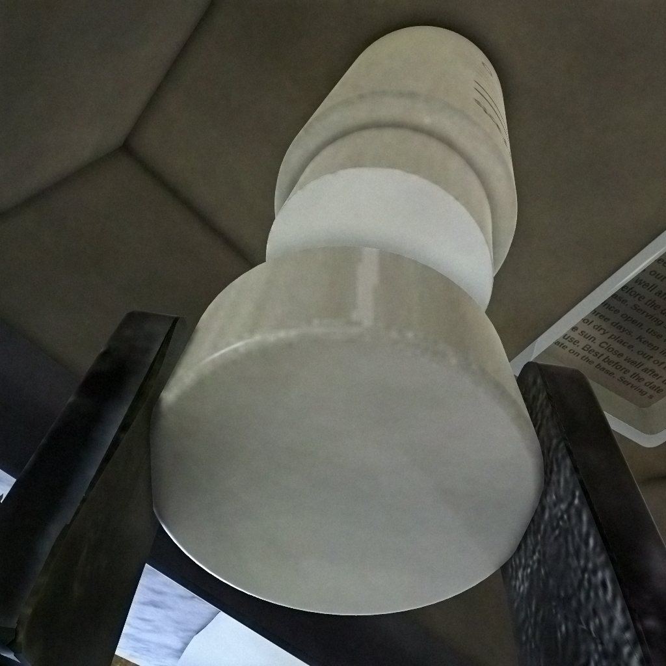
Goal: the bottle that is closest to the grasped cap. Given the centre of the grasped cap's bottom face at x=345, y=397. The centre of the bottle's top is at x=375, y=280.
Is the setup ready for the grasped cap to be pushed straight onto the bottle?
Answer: Not yet. Swing the grasped cap's back end 7 degrees to the left and 8 degrees further from the camera, pivoting on its leading end. Shift the grasped cap 2.6 mm nearer to the camera. Then slide it straight on.

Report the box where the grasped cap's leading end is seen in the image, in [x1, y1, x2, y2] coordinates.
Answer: [186, 246, 508, 506]

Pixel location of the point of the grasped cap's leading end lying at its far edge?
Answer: x=320, y=503

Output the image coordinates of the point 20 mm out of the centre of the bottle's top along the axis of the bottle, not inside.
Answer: x=356, y=353

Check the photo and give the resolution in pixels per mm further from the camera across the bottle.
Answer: 4.7

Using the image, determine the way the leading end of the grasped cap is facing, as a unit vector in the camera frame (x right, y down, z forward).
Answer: [0.05, -0.53, 0.85]

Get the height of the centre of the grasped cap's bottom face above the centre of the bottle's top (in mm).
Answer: 26.7 mm

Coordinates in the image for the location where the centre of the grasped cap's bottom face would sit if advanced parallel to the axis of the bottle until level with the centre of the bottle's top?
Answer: x=373, y=292
